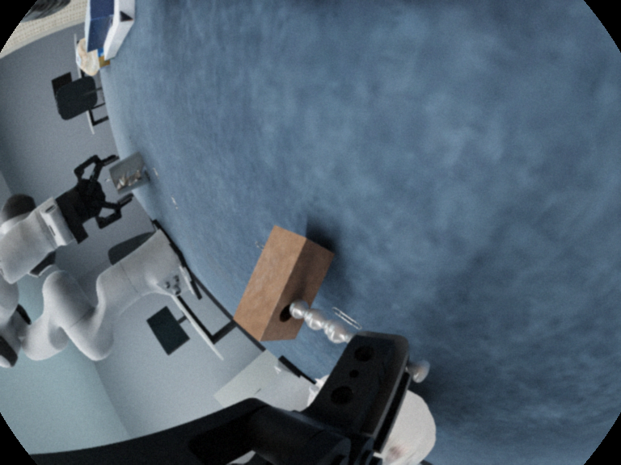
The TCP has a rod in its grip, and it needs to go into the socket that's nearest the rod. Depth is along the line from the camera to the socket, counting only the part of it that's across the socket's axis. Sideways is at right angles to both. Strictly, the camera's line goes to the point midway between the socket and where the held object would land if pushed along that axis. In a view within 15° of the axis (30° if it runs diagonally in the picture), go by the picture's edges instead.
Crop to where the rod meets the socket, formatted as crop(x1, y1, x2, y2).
crop(260, 250, 360, 350)
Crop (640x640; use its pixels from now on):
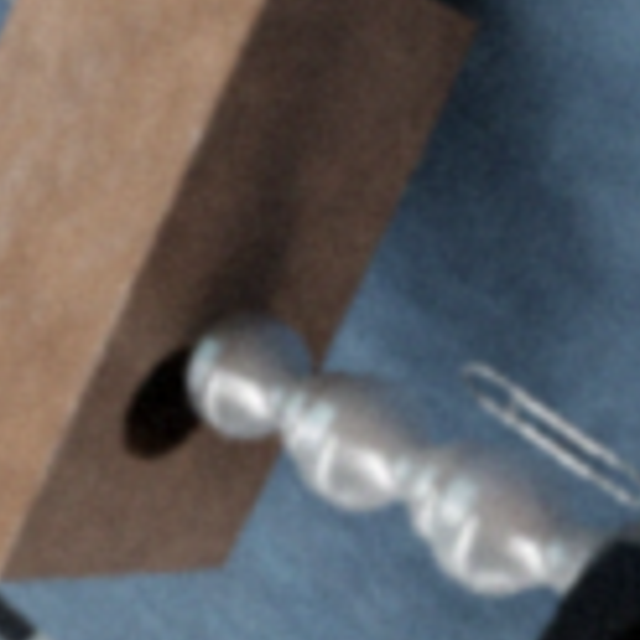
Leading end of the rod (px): x=235, y=367
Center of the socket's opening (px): x=171, y=402
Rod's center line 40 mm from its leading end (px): x=562, y=547
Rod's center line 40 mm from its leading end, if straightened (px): x=622, y=593
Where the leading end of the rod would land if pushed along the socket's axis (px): x=216, y=355
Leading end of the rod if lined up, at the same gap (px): x=190, y=415
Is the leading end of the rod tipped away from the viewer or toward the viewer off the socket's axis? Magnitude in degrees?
Away, 18 degrees
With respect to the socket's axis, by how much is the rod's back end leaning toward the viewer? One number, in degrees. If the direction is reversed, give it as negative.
18
